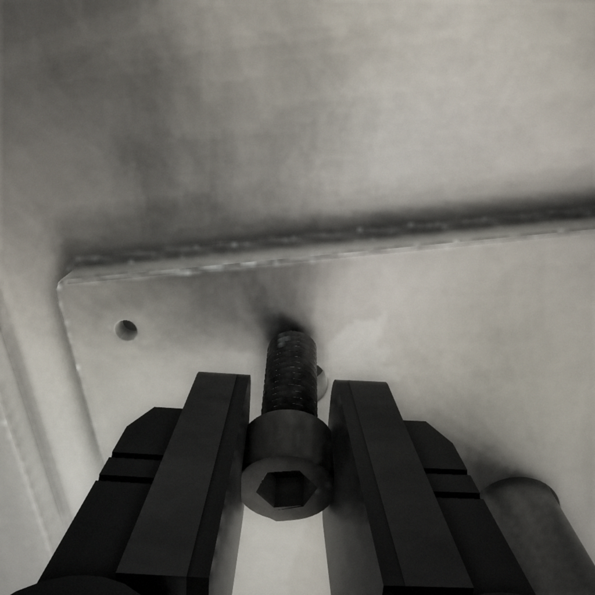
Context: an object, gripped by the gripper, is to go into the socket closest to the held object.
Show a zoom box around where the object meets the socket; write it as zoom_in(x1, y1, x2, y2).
zoom_in(210, 180, 470, 440)
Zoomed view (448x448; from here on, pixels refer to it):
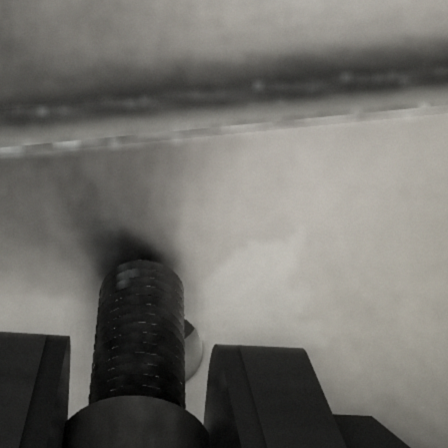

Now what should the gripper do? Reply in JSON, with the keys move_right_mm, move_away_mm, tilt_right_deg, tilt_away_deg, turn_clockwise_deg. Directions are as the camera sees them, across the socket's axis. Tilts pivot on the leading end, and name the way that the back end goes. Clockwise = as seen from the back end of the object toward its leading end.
{"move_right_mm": 2.0, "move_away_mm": 7.7, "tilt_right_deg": -1, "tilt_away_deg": -12, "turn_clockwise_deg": 0}

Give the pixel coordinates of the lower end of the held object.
[141, 292]

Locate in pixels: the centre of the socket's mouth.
[158, 351]

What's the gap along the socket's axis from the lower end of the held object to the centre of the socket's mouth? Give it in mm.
2 mm

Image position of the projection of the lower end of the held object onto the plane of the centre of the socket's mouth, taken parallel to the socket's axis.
[142, 282]

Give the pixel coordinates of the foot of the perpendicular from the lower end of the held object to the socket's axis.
[158, 362]

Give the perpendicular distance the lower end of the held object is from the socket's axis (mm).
8
